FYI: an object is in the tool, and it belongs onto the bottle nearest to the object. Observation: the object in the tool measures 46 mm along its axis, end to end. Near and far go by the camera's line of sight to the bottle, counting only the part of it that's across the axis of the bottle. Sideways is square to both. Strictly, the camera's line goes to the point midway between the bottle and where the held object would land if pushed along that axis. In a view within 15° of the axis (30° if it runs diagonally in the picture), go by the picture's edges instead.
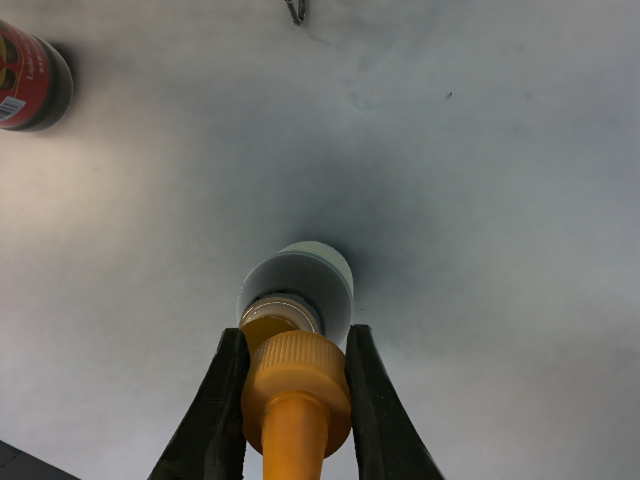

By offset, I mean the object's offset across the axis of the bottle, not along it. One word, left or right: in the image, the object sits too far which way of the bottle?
right

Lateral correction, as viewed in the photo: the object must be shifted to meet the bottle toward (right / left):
Left

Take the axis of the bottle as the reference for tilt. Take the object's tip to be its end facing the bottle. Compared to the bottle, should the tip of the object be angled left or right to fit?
Right.

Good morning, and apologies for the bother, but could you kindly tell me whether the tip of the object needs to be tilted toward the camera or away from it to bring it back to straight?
Away

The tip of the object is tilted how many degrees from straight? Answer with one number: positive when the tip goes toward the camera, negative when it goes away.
+8°

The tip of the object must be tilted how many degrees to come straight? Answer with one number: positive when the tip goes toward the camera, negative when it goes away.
-8°
